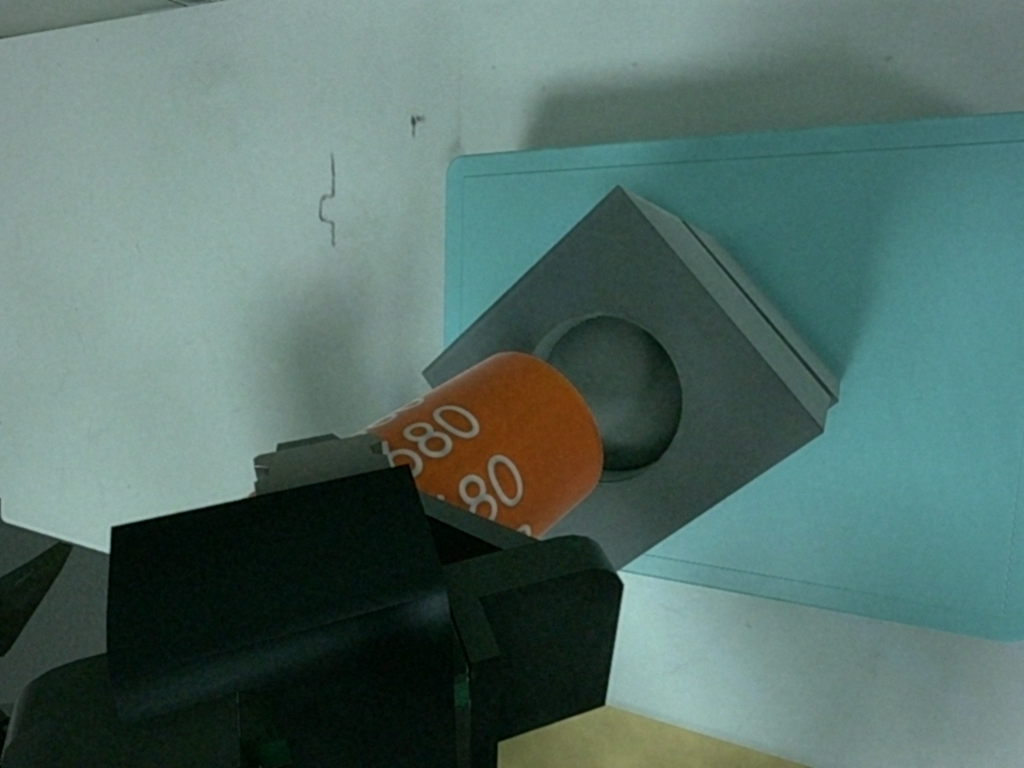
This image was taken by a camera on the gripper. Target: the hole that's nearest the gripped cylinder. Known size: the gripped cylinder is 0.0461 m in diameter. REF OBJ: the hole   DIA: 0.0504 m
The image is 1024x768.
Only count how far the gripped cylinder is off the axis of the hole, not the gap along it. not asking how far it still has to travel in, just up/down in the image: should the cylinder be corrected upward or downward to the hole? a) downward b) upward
b

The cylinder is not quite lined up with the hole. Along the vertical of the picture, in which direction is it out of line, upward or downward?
Downward

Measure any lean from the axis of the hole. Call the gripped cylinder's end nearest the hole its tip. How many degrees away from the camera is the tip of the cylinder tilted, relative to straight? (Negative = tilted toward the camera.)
-24°

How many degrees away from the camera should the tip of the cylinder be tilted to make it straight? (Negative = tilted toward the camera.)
24°

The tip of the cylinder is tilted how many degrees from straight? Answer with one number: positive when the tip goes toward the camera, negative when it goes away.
+24°

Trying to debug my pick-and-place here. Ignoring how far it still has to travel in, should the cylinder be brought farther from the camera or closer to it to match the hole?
Closer

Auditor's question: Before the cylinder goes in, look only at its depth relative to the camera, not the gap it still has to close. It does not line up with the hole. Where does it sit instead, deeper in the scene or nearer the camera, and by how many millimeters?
Deeper in the scene, 10.6 mm

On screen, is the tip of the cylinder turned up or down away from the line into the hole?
up
